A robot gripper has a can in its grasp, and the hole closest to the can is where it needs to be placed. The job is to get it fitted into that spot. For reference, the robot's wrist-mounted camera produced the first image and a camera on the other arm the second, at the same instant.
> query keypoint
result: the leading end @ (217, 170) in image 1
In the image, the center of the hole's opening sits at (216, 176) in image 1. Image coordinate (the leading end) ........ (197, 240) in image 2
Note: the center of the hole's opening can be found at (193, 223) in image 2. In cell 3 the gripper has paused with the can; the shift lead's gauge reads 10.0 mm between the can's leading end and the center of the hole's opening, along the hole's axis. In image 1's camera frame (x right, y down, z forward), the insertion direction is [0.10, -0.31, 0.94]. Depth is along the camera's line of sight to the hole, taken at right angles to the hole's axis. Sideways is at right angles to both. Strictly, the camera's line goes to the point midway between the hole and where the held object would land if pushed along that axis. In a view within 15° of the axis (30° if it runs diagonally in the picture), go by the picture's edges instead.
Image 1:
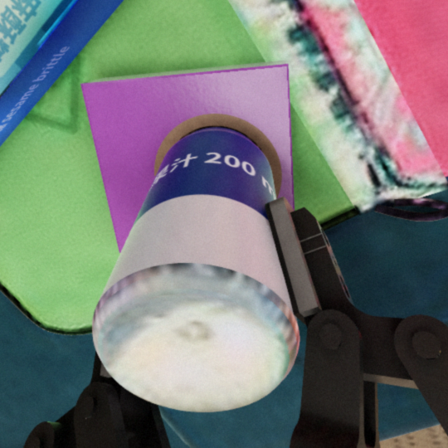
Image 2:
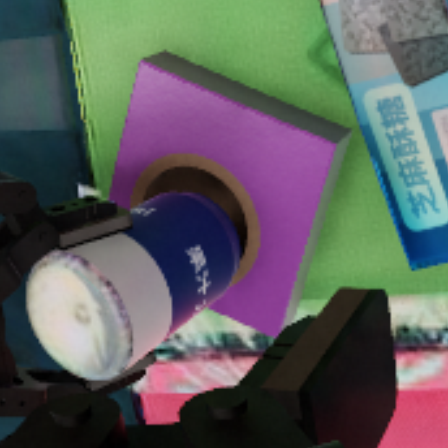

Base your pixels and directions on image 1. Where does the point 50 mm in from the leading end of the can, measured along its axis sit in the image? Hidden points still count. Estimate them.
(209, 232)
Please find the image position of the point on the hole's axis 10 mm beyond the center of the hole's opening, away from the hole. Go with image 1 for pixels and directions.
(214, 183)
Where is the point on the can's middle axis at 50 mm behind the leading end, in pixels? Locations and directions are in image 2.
(139, 278)
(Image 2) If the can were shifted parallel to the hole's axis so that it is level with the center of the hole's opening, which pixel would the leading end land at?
(205, 233)
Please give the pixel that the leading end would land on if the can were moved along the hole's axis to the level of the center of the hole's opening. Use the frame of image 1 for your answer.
(219, 163)
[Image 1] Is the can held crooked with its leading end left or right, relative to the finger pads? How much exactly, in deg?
0 degrees
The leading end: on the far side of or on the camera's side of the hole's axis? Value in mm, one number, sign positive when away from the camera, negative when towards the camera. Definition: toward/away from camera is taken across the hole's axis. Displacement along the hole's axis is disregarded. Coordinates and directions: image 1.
-7.8
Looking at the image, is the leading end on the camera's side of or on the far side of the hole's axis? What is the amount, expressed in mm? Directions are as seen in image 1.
camera's side, 7.8 mm
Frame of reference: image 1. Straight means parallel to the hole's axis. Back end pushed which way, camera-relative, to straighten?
Toward the camera.
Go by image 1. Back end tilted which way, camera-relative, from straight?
Away from the camera.
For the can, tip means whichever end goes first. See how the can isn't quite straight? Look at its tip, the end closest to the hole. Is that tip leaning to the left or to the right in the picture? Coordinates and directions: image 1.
Left
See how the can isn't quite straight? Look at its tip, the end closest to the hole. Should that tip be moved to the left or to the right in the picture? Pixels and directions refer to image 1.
Right
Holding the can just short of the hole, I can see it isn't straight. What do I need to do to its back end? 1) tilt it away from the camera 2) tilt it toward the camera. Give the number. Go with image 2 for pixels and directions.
2
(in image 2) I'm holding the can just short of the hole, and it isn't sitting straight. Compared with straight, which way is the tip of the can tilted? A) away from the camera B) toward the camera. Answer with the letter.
B
